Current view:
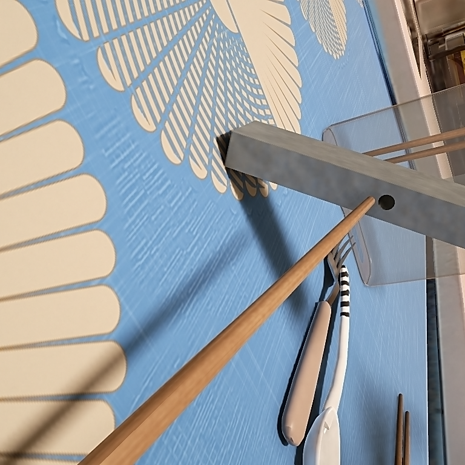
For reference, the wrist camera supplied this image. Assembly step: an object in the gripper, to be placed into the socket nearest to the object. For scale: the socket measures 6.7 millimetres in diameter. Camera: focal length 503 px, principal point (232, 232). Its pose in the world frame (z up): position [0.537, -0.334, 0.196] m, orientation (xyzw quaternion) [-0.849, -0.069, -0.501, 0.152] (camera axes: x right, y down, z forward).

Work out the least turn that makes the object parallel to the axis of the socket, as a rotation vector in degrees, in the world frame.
[-7, 9, 0]

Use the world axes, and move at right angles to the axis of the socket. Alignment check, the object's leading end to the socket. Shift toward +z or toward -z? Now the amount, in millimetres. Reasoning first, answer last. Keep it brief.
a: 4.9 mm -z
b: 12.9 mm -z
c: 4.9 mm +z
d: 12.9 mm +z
Move to the right ≈ 6.1 mm, along [0.34, -0.46, 0.82]
Move away from the viewer ≈ 0.2 mm, along [0.49, -0.66, -0.57]
z: 6.1 × 0.82 + 0.2 × -0.57 = 4.9 mm
So: c

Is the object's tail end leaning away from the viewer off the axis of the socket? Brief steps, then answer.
Leading end at (371, 199)
50 mm back along its center line: (323, 247)
If it were straight, that would be at (351, 243)
The difference has a component of 15.2 px away from the viewer
At about 2.73 px/mm, that's 15.2 / 2.73 = 5.6 mm
Its tail end leans asin(5.6 / 50) = 6° that way, so its leading end points toward the viewer
So: Yes

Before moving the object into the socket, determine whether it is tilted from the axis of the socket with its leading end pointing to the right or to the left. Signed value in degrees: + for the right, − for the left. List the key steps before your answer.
Leading end at (371, 199)
50 mm back along its center line: (323, 247)
If it were straight, that would be at (351, 243)
The difference has a component of 24.7 px to the left
At about 3.05 px/mm, that's 24.7 / 3.05 = 8.1 mm
Its tail end leans asin(8.1 / 50) = 9° that way, so its leading end points to the right
So: 9

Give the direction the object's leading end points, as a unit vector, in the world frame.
[0.79, 0.58, 0.20]

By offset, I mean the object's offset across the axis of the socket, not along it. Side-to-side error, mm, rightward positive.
-6.1 mm

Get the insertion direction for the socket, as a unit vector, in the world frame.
[0.80, 0.60, 0.00]

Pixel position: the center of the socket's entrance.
(386, 202)

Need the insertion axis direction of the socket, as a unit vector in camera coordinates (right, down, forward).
[0.37, -0.35, 0.86]

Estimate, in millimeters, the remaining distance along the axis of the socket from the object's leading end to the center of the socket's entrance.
4.2 mm

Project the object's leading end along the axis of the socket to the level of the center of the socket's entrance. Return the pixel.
(372, 196)
